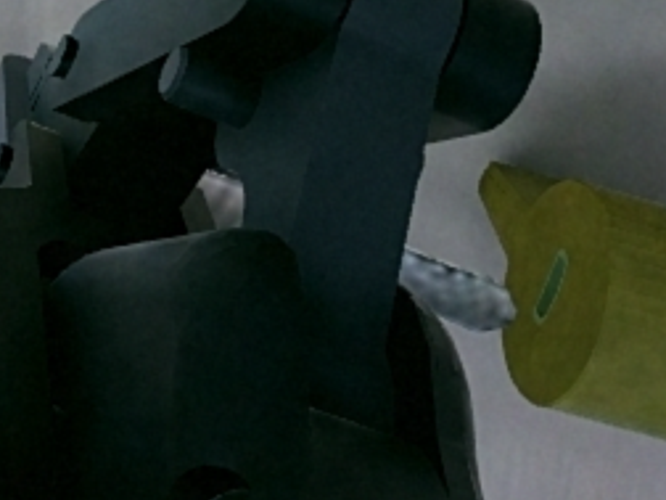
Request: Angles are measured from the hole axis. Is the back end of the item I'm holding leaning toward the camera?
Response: Yes.
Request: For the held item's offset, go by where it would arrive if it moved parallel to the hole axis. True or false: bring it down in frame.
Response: False
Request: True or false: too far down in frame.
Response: True
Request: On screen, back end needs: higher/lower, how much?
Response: Lower, 5°
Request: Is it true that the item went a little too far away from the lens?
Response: No
